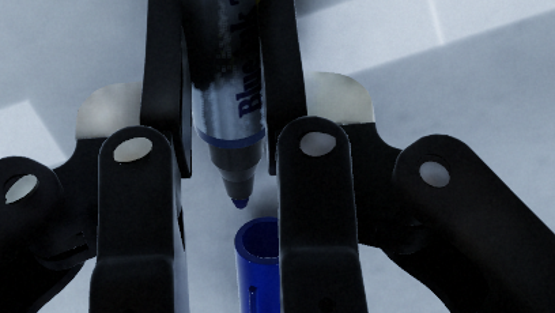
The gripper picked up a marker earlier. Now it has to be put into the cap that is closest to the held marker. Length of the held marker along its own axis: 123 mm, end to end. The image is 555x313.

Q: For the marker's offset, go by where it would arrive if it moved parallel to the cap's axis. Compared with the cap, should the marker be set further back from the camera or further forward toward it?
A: Further forward
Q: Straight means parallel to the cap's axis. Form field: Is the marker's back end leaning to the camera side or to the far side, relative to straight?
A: The back end leans 8° to the camera side.
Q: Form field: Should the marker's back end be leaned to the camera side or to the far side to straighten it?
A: The back end should be leaned 8° to the far side.
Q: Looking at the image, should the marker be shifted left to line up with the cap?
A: No
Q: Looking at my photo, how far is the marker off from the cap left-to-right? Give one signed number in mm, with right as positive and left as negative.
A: -7 mm
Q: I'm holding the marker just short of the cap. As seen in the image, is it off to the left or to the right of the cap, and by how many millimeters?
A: To the left, 7 mm
